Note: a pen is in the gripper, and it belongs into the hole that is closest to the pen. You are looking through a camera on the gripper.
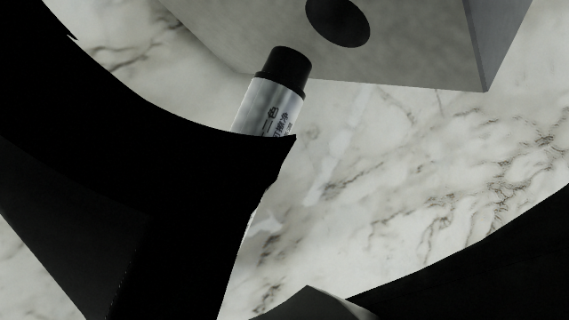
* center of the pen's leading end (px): x=292, y=57
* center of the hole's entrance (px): x=336, y=22
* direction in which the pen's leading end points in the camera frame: [0.39, -0.92, 0.06]
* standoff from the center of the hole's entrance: 6 mm
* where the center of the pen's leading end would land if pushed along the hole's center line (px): x=308, y=32

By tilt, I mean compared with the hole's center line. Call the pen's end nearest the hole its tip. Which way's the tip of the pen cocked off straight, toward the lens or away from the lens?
Toward

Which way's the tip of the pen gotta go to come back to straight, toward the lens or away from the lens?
Away

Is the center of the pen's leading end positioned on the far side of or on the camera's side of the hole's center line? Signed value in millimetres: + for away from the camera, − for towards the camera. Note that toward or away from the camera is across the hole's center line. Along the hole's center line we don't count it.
+8

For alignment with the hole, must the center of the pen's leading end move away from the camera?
no

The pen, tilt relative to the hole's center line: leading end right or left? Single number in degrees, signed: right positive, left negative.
-8
